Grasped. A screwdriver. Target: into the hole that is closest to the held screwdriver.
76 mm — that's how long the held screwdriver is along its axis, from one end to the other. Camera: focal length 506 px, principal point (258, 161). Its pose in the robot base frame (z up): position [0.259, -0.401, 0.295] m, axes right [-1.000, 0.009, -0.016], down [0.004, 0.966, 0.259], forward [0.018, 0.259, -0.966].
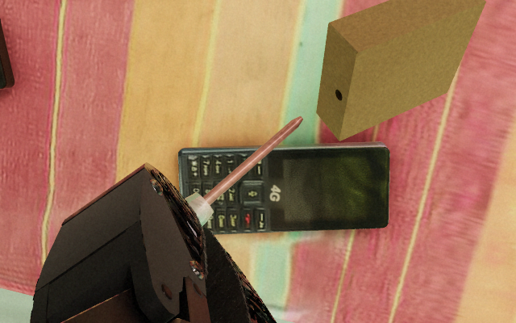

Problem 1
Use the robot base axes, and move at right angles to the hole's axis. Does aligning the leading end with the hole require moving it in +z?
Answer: No
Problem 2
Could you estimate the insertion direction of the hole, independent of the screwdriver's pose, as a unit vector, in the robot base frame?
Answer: [-0.87, -0.29, -0.39]
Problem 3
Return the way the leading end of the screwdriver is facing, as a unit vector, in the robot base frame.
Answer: [-0.72, -0.53, -0.44]
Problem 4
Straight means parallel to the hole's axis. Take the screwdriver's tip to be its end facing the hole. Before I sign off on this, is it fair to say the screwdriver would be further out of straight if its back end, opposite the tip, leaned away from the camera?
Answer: No
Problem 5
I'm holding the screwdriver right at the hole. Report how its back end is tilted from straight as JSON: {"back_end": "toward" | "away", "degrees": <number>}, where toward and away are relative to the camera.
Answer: {"back_end": "toward", "degrees": 2}
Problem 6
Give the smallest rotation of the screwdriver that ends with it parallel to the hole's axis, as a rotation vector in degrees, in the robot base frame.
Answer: [4, 6, -15]
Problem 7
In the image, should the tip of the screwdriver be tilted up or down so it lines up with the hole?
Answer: down
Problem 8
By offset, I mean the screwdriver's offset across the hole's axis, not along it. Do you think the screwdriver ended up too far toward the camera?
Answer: Yes
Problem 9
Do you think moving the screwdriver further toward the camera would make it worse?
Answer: Yes
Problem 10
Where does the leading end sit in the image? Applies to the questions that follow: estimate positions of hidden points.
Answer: (301, 117)
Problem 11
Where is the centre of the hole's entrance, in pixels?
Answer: (338, 95)
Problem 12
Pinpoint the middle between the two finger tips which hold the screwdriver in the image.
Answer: (183, 221)
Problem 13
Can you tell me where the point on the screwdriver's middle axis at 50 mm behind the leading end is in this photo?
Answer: (208, 199)
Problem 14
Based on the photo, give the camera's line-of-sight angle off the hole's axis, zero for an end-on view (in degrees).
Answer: 62°
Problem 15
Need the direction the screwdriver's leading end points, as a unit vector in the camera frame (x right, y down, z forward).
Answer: [0.72, -0.63, 0.28]
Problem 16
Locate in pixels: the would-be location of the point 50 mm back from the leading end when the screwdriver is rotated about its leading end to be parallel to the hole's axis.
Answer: (187, 166)
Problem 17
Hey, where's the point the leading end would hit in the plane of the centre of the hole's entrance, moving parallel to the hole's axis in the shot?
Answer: (343, 99)
